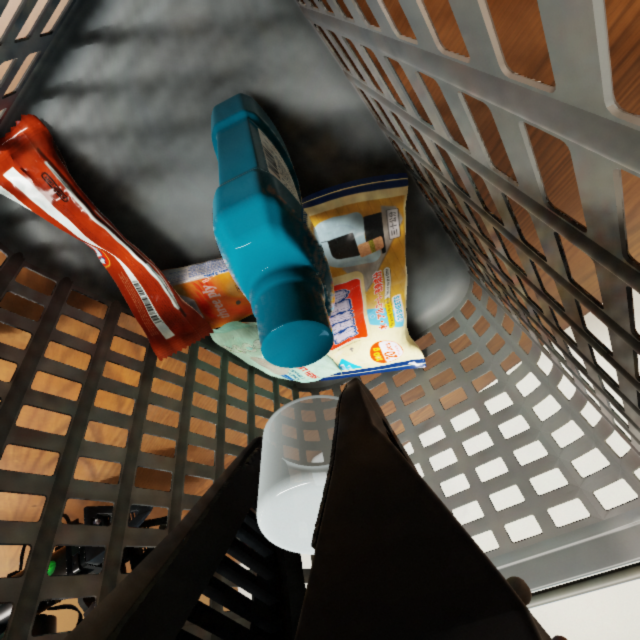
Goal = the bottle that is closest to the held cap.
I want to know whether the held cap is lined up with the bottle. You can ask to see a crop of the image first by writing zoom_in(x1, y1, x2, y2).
zoom_in(140, 250, 430, 540)
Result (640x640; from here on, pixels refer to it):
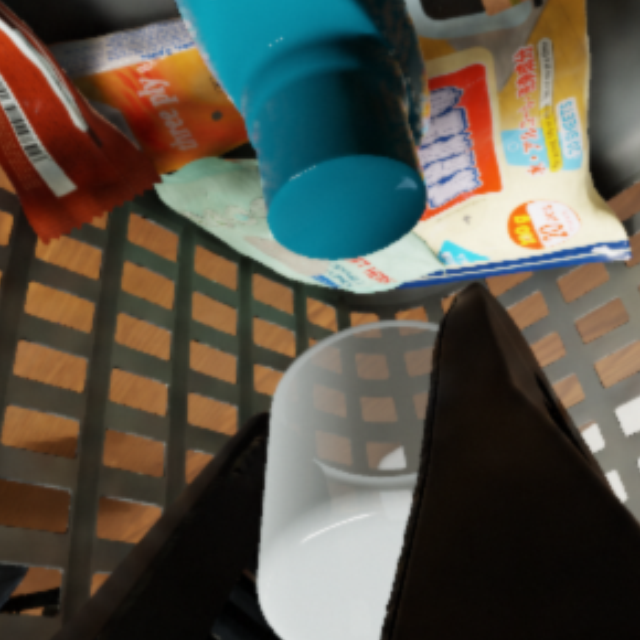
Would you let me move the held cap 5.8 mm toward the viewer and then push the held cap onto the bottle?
Not yet. Swing the held cap's rear end 5.1° to the right and 17.2° away from the viewer, pivoting on its leading end. Then make that move, and slide it straight on.
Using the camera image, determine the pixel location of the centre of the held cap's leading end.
(391, 406)
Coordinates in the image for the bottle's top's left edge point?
(269, 234)
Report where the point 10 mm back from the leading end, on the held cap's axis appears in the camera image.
(397, 467)
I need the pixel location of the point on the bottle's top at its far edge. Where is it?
(359, 262)
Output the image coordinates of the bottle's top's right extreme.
(429, 198)
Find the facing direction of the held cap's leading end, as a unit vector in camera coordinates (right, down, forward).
[-0.08, -0.51, 0.86]
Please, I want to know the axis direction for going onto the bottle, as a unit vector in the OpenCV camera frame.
[-0.20, -0.72, 0.66]
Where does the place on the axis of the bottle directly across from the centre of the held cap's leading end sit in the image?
(386, 388)
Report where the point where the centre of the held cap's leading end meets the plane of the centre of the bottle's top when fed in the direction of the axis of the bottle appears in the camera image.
(355, 237)
